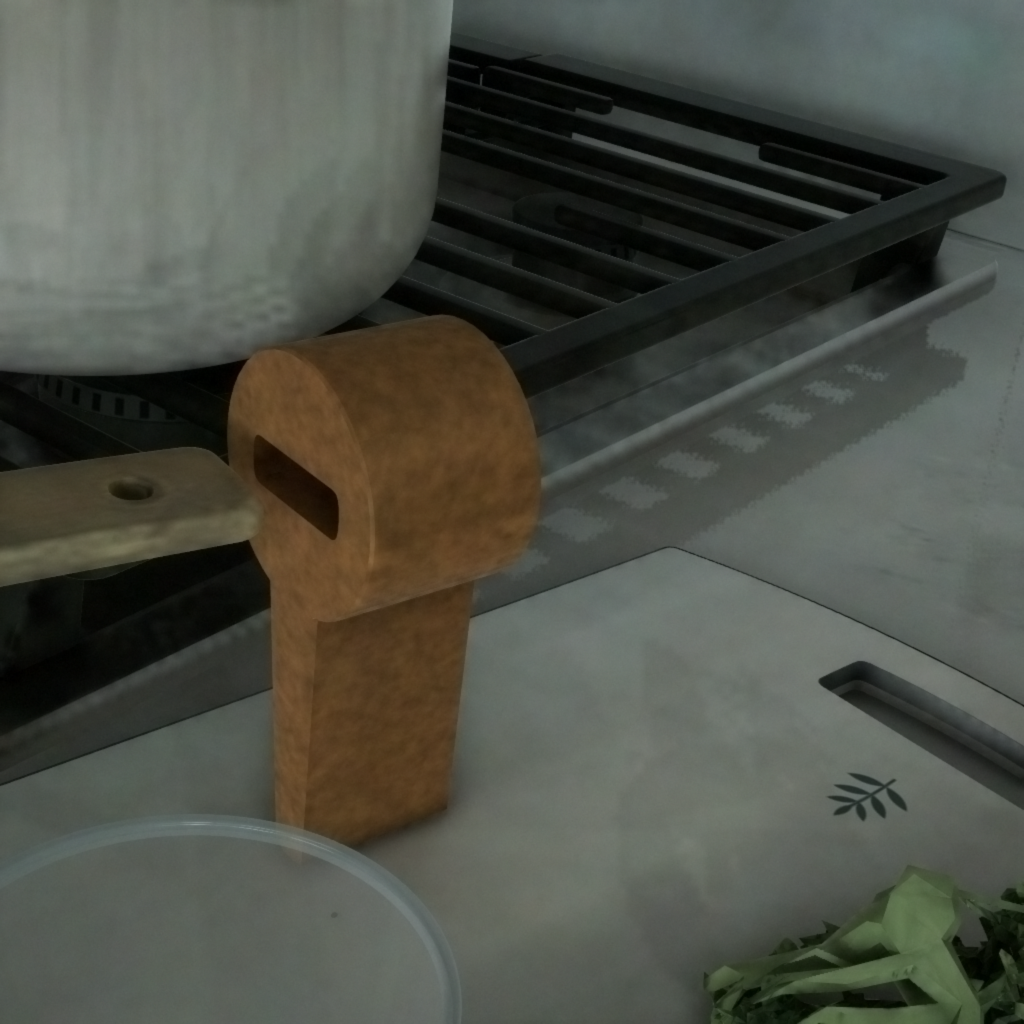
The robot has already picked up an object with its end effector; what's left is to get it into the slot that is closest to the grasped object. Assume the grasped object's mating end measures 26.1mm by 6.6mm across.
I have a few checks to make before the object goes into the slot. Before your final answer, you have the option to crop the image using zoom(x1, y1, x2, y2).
zoom(0, 250, 440, 690)
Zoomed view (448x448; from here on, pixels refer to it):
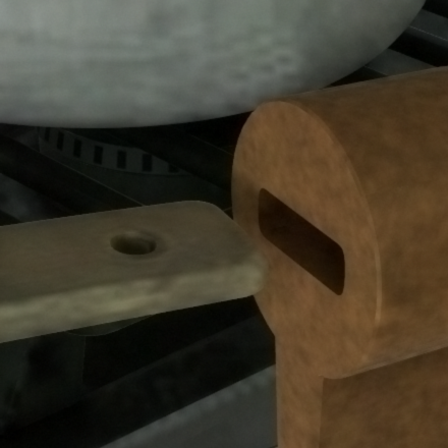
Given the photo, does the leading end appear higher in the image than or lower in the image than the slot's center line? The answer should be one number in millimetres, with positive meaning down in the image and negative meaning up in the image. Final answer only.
-1.8
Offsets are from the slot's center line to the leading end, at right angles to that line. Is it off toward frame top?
Yes
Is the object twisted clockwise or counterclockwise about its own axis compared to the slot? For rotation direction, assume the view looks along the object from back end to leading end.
clockwise
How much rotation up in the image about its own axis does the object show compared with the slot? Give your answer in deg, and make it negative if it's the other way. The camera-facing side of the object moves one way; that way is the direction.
-3
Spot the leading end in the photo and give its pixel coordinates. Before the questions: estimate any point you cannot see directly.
(245, 243)
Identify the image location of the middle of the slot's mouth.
(300, 240)
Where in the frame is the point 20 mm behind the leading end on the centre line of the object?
(134, 261)
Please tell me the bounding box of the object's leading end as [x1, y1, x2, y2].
[216, 203, 275, 283]
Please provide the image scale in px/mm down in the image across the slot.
5.8
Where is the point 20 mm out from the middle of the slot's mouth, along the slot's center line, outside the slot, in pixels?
(195, 266)
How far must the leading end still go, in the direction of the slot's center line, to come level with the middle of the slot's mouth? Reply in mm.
10.2 mm
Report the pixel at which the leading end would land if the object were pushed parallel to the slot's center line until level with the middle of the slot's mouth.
(297, 230)
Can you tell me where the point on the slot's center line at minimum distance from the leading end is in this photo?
(247, 253)
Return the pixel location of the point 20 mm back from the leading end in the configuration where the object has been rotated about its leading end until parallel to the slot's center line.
(136, 269)
